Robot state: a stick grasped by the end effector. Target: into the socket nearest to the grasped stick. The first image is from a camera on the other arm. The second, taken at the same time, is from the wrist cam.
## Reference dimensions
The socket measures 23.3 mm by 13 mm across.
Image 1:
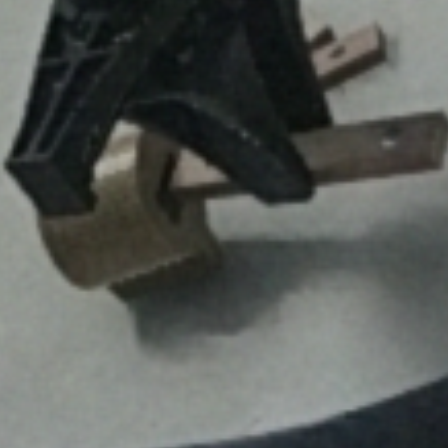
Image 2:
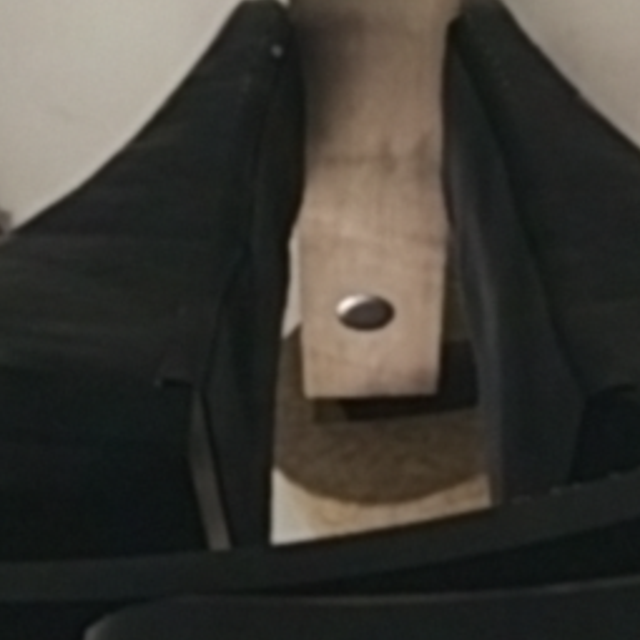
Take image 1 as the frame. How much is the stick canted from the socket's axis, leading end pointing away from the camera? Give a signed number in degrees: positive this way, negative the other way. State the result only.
11.2
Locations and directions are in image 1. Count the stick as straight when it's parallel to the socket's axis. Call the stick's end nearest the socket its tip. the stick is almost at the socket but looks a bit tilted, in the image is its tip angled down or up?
its tip is angled up.
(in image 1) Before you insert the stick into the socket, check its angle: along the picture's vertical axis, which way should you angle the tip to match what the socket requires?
Down
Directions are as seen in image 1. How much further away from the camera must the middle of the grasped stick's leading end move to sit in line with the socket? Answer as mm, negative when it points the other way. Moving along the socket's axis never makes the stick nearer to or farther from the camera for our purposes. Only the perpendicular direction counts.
-1
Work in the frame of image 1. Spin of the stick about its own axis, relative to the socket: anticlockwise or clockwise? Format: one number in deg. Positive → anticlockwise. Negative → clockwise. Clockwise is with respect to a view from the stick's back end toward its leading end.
4.4
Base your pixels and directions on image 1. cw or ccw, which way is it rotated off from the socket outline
ccw
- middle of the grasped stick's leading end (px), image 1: (181, 174)
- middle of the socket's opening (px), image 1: (172, 189)
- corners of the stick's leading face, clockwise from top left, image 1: (184, 146), (195, 162), (179, 203), (166, 188)
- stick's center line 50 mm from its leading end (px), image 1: (292, 160)
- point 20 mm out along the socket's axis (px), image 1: (218, 172)
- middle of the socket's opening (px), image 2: (395, 383)
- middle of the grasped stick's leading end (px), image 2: (370, 377)
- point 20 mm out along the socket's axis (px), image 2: (360, 295)
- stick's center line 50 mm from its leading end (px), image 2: (371, 97)
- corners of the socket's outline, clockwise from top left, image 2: (319, 356), (476, 338), (478, 408), (311, 426)
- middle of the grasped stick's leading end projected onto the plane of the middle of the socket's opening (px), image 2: (379, 397)
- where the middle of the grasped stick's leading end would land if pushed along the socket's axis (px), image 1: (170, 179)
